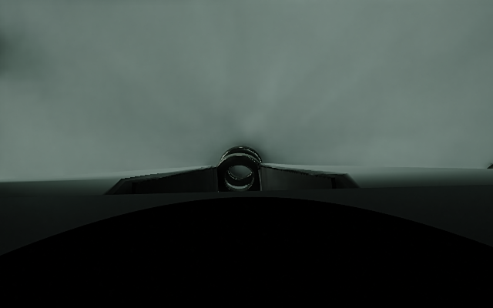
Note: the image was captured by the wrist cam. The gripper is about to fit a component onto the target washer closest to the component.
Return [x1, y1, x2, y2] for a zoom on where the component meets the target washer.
[190, 110, 310, 230]
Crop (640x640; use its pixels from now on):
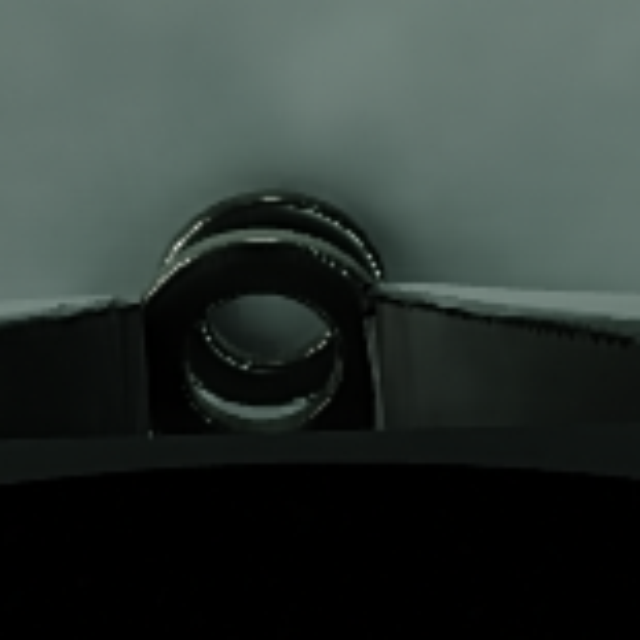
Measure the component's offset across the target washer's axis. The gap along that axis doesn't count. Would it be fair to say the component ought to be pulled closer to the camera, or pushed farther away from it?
pushed
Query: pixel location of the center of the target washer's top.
(271, 308)
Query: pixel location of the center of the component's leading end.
(261, 352)
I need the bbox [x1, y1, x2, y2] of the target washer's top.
[152, 199, 389, 410]
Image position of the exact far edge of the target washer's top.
(286, 409)
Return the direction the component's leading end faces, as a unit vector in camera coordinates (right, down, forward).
[-0.04, -0.38, 0.92]
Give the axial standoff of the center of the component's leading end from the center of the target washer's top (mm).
14.3 mm
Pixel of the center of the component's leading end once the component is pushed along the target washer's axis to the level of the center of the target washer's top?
(250, 270)
